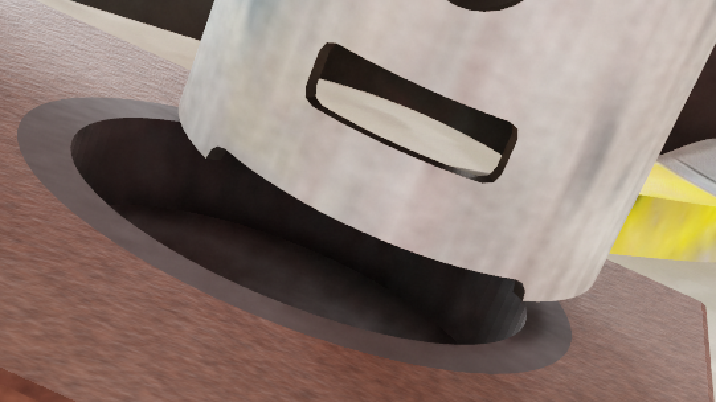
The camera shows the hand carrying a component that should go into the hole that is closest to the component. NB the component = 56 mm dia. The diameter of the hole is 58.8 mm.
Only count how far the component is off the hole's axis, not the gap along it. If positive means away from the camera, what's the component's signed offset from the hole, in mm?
+6 mm

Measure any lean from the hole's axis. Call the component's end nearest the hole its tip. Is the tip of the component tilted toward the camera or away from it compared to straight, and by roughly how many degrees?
Away from the camera, 3°

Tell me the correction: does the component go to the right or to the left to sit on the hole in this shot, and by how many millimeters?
To the left, 8 millimeters

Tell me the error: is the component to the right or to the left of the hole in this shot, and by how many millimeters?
To the right, 8 millimeters
